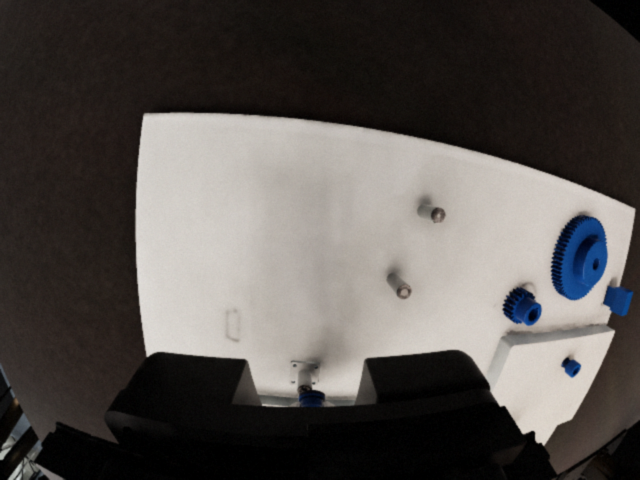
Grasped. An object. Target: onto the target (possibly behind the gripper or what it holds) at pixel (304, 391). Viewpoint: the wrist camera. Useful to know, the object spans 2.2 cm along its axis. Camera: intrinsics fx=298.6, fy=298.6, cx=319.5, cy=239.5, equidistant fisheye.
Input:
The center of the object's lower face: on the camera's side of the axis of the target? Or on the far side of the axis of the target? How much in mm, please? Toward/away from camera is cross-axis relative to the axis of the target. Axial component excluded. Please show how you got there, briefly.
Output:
Leading end at (311, 395), target at (304, 391)
Gap along the axis ≈ 3.6 mm
Pushed straight on, it lands at (311, 391)
Its miss has a component of 0.2 px away from the camera
Scale that way ≈ 1.33 px/mm
Offset = 0.2 / 1.33 = 0.2 mm
Answer: Far side, 0.2 mm

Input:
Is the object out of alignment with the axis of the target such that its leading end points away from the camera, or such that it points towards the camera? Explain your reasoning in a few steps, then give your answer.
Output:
Leading end at (311, 395)
10 mm back along its center line: (312, 411)
If it were straight, that would be at (312, 407)
The difference has a component of 5.1 px away from the camera
At about 1.32 px/mm, that's 5.1 / 1.32 = 3.9 mm
Its tail end leans asin(3.9 / 10) = 23° that way, so its leading end points towards the camera
Answer: Towards

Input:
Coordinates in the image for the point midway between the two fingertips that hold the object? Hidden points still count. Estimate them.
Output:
(310, 408)

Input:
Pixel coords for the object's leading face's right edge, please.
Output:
(325, 394)

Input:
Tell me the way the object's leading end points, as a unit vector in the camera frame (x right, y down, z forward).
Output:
[-0.03, -0.57, 0.82]

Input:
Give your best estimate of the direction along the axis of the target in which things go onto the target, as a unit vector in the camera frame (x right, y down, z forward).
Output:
[-0.06, -0.20, 0.98]
